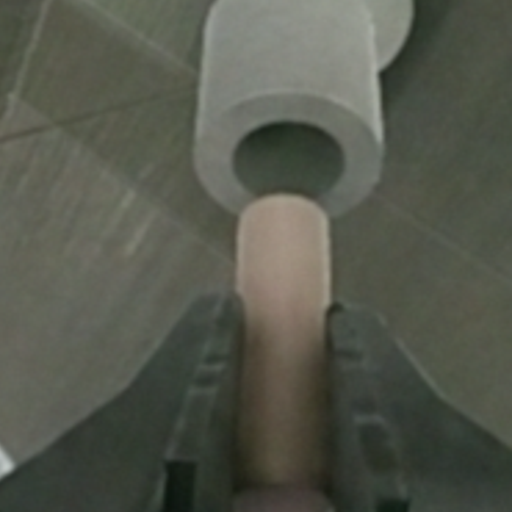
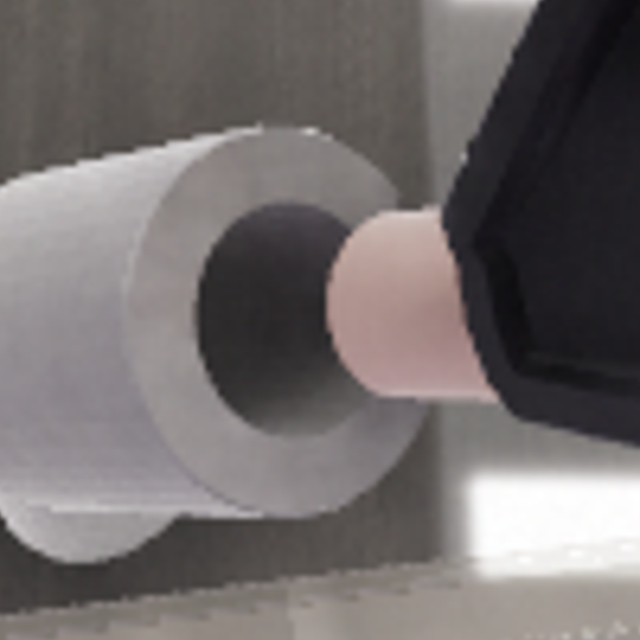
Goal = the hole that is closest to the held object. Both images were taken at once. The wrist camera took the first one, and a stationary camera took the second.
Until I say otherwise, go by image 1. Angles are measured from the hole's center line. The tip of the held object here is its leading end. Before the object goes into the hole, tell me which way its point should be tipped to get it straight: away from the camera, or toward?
Away
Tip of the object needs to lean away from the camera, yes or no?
Yes
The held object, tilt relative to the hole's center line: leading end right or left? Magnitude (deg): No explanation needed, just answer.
0 degrees
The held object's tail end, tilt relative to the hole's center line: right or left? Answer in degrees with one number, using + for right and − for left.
0
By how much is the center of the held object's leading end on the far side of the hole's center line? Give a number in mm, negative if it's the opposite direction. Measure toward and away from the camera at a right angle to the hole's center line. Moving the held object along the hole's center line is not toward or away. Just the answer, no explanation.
-0.5
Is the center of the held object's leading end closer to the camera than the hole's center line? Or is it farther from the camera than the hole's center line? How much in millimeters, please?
Closer, 0.5 mm
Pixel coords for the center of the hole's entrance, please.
(288, 162)
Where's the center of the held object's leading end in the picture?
(283, 224)
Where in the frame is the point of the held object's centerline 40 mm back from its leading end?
(280, 477)
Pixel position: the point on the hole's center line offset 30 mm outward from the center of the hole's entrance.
(287, 322)
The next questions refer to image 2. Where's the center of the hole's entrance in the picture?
(295, 319)
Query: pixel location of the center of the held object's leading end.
(400, 304)
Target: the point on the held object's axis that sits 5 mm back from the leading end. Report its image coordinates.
(449, 303)
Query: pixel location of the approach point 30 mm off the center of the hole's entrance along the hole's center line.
(588, 293)
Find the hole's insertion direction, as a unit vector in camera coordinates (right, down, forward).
[-0.65, 0.09, 0.75]
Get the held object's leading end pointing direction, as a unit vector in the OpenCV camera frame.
[-0.66, 0.05, 0.75]
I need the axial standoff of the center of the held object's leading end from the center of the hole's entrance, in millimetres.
12.9 mm
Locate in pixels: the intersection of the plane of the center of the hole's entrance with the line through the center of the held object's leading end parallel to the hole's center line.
(286, 315)
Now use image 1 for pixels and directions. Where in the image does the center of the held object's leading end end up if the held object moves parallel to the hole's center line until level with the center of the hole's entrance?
(284, 160)
